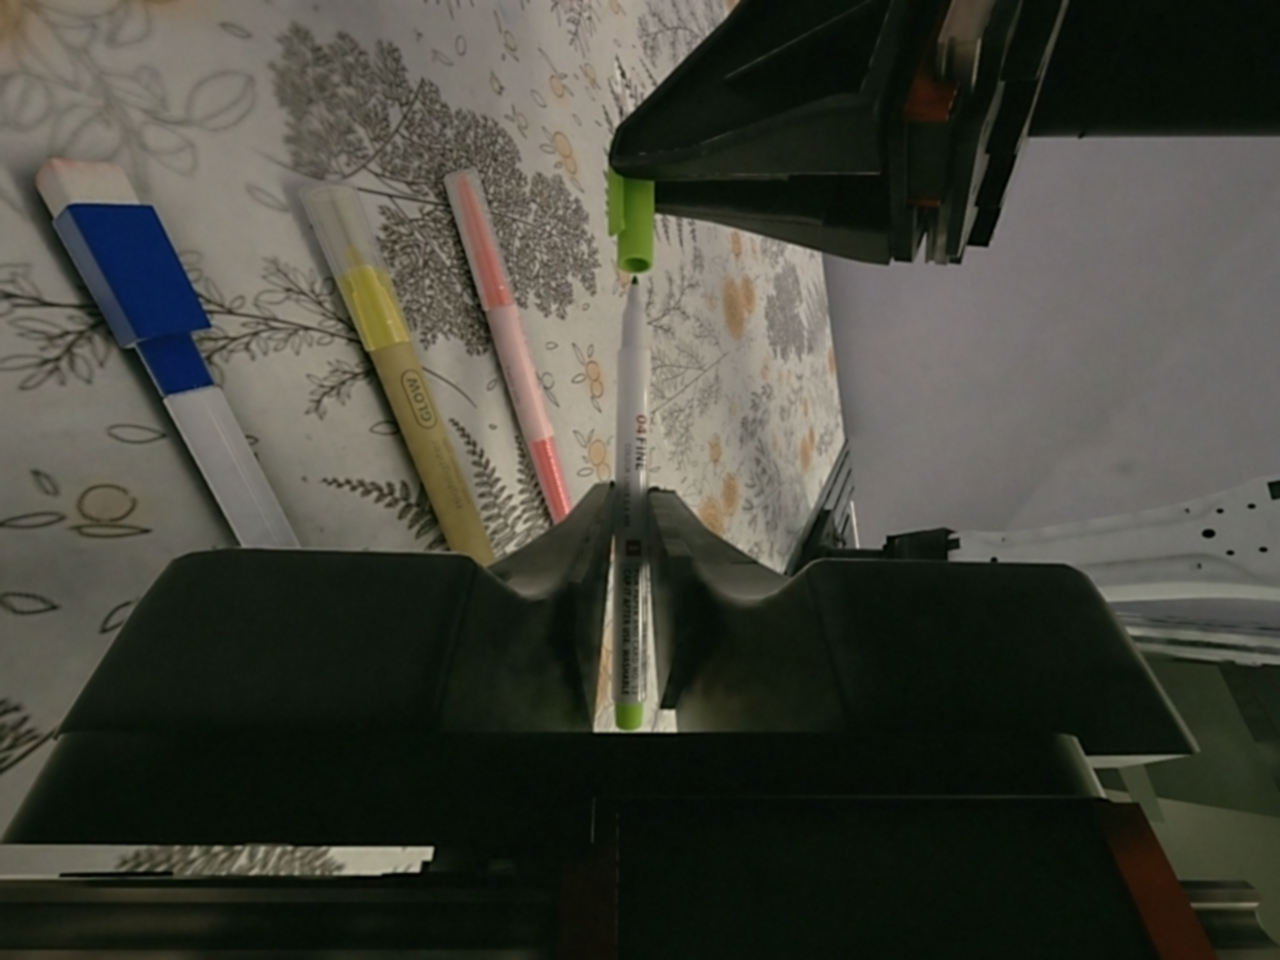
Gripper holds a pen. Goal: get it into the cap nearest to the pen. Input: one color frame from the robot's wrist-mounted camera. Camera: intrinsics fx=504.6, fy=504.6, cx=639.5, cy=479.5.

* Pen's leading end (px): (635,275)
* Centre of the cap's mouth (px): (635,264)
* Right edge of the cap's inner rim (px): (648,264)
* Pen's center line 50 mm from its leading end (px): (632,439)
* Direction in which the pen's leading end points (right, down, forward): [0.01, -1.00, 0.05]
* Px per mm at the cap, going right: 3.3
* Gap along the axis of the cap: 0.0043 m
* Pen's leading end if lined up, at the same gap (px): (635,278)
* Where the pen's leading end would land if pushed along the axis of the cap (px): (635,261)

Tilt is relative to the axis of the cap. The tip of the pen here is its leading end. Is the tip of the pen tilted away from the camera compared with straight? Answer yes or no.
no

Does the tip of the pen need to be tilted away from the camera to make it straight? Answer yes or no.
yes

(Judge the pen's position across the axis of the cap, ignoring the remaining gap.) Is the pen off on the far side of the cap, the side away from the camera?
No

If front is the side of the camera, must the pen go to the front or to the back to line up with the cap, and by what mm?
To the back, 1.8 mm.

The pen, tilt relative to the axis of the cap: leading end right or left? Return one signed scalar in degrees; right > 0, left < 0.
0
